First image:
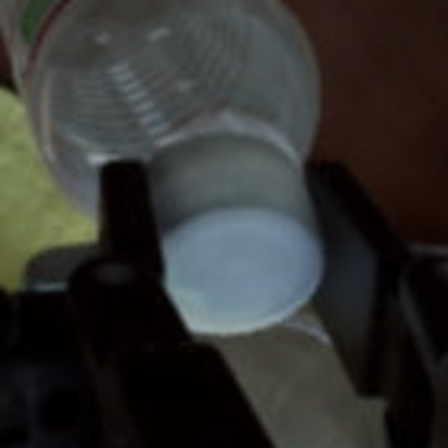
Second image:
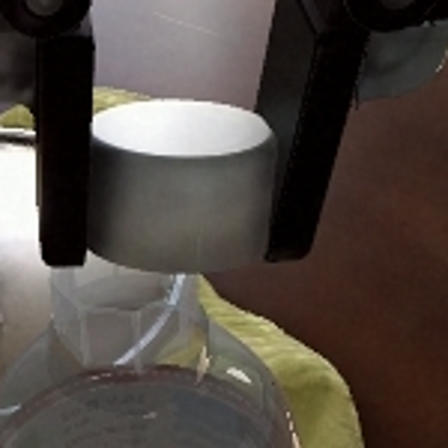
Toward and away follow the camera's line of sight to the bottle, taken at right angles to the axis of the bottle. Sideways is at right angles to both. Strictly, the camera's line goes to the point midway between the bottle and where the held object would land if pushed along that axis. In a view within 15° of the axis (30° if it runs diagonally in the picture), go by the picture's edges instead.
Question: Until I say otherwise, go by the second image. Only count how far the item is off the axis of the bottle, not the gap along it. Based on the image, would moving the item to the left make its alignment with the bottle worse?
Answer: No

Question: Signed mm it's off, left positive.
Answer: -8.2 mm

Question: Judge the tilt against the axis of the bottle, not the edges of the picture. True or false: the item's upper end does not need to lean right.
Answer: true

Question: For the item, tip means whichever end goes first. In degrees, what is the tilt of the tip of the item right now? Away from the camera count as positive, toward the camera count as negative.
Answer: -16°

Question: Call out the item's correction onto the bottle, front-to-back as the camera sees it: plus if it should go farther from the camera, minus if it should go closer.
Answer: +2.8 mm

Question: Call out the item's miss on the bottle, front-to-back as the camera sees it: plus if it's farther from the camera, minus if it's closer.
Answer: -2.8 mm

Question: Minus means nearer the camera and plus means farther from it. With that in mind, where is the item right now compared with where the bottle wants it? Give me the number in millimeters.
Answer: -2.8 mm
